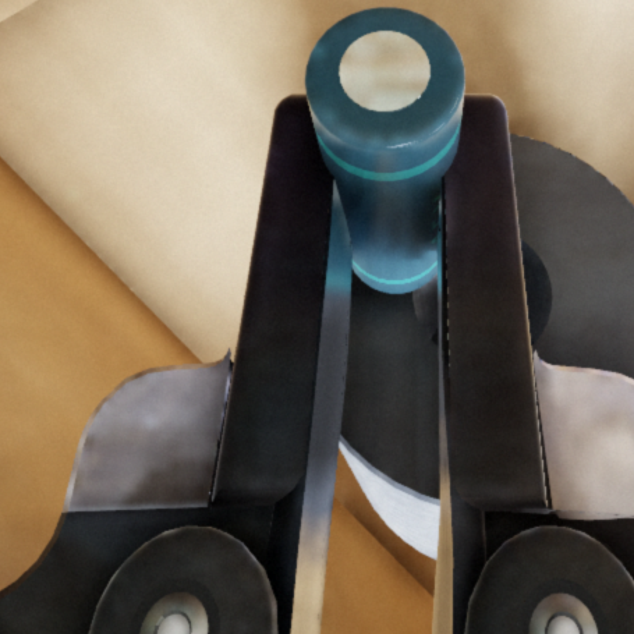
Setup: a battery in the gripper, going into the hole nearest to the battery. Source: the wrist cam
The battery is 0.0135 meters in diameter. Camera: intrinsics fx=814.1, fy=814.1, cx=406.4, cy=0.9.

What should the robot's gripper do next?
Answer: Swing the battery's rear end 3 deg left and 8 deg away from the camera, pivoting on its leading end. Shift the battery 10.7 mm right and 6.9 mm toward the camera. Then guide it straight in.
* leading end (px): [396, 245]
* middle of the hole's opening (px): [481, 291]
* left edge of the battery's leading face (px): [347, 249]
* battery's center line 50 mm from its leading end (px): [384, 72]
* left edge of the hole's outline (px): [412, 298]
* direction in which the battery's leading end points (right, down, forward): [0.01, 0.54, 0.84]
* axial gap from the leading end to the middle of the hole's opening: 1.5 mm
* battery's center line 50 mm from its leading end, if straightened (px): [351, 4]
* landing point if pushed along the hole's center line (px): [397, 249]
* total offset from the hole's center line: 12.7 mm
